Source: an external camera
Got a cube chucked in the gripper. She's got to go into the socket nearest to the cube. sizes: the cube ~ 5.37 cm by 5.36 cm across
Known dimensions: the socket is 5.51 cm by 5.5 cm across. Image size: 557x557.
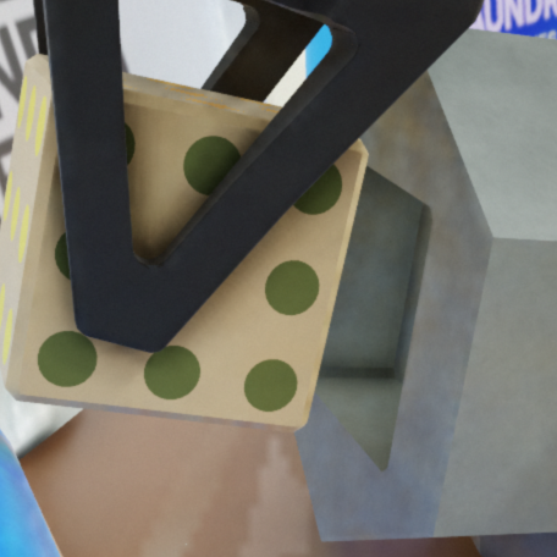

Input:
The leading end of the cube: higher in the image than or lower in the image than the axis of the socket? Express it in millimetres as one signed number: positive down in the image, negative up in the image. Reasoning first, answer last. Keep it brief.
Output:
Leading end at (298, 261), socket at (358, 302)
Gap along the axis ≈ 19.4 mm
Pushed straight in, it lands at (389, 265)
Its miss has a component of 37.8 px up in the image
Scale that way ≈ 4.89 px/mm
Offset = 37.8 / 4.89 = 7.7 mm
So: -7.7
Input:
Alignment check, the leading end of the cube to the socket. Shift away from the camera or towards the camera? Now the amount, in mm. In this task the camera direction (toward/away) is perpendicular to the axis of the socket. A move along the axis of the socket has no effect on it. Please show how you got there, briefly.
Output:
Leading end at (298, 261), socket at (358, 302)
Gap along the axis ≈ 19.4 mm
Pushed straight in, it lands at (389, 265)
Its miss has a component of 29.1 px towards the camera
Scale that way ≈ 1.93 px/mm
Offset = 29.1 / 1.93 = 15.1 mm
So: away, 15.1 mm
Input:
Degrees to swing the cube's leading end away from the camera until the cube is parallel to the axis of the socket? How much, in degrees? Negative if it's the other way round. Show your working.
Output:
If it were straight, the cube would be seen about 70° from end-on
It's seen about 72° from end-on
Its back end leans 72 - 70 = 2° away from the camera, so its leading end points towards the camera
So: 2
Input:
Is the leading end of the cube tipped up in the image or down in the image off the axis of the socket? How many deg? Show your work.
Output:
Leading end at (298, 261)
50 mm back along its center line: (36, 216)
If it were straight, that would be at (34, 248)
The difference has a component of 32.3 px up in the image
At about 5.64 px/mm, that's 32.3 / 5.64 = 5.7 mm
Its back end leans asin(5.7 / 50) = 7° that way, so its leading end points down in the image
So: down, 7 degrees
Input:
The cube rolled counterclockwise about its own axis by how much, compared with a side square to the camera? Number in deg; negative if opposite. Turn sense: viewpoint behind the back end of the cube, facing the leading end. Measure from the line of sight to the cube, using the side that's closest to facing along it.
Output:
-10
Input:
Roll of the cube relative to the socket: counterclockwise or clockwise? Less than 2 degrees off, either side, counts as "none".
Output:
counterclockwise
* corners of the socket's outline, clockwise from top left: (333, 144), (434, 209), (386, 476), (299, 373)
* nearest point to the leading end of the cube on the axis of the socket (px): (271, 299)
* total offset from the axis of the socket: 17.0 mm
